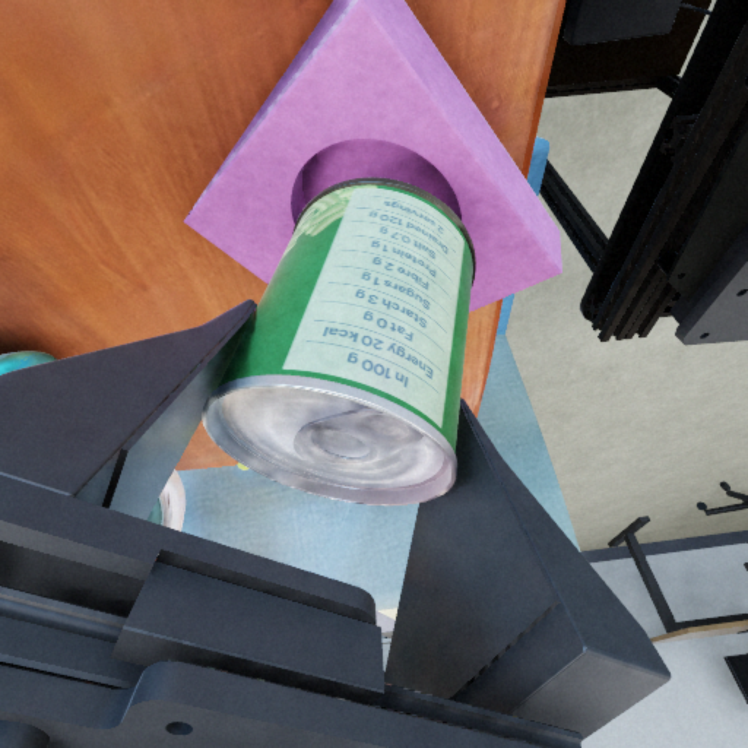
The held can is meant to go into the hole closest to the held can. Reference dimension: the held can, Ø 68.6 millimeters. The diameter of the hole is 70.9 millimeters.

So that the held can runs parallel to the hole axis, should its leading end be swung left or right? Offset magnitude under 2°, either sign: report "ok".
ok

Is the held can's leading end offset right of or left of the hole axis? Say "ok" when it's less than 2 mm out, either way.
right

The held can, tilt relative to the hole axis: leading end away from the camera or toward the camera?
away

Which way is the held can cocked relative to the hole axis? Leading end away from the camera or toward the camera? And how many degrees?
away, 2°

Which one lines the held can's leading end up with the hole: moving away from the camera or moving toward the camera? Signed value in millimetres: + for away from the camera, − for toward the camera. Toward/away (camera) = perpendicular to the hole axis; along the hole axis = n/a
4.0

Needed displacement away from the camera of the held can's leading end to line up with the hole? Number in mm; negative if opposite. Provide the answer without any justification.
4.0
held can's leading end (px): [382, 264]
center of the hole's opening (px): [374, 225]
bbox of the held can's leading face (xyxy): [294, 177, 476, 326]
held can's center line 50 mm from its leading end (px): [352, 370]
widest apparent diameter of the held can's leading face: 186 px
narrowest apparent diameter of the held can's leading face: 145 px
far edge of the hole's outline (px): [359, 283]
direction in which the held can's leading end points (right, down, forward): [0.20, -0.80, 0.56]
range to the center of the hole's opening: 18.5 cm
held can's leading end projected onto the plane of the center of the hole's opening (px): [393, 223]
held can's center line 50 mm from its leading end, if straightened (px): [353, 374]
